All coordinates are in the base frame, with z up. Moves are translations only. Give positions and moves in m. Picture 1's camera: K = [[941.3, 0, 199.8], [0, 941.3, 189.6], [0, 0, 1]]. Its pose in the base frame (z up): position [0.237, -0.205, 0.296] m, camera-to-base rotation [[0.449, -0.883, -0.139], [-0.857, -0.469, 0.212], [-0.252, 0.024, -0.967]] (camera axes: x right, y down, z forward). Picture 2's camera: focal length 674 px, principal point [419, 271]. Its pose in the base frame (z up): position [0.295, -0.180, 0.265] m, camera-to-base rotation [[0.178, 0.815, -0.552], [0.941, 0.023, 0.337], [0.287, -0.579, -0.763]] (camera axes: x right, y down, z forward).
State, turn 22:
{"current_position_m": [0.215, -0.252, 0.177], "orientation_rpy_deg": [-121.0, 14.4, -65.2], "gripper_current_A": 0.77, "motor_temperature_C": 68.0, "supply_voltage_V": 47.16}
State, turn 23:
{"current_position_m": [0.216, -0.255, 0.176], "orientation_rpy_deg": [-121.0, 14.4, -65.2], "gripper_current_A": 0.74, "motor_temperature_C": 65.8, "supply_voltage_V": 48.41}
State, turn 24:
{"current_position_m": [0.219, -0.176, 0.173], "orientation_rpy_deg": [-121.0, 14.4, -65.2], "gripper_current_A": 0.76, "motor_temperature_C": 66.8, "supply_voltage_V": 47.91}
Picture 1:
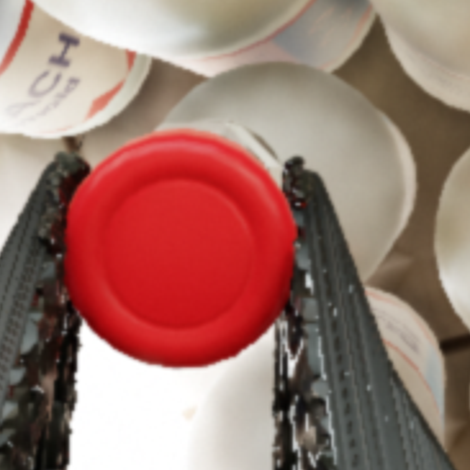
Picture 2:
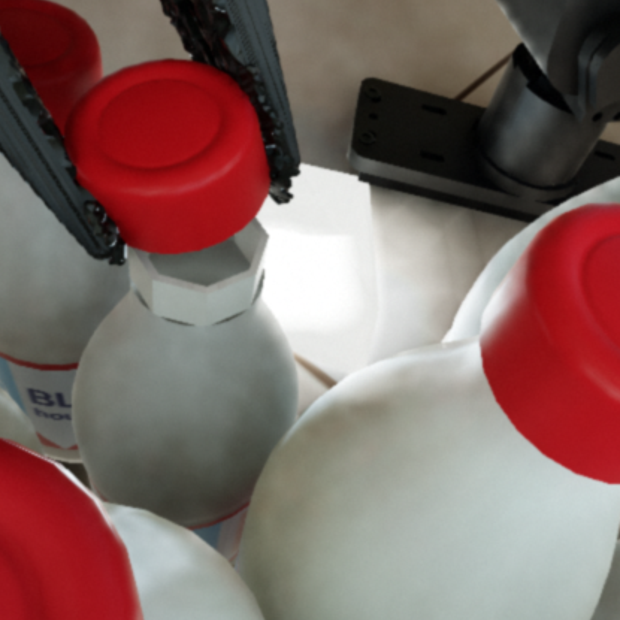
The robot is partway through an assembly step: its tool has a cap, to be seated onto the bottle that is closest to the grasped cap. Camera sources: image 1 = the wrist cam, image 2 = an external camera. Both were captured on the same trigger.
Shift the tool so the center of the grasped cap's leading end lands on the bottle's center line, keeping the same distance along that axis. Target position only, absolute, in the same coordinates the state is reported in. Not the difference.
[0.223, -0.173, 0.173]

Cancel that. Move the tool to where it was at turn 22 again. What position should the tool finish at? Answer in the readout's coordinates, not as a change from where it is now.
[0.215, -0.252, 0.177]

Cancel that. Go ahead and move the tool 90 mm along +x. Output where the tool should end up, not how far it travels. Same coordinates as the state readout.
[0.309, -0.176, 0.173]

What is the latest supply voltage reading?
47.91 V
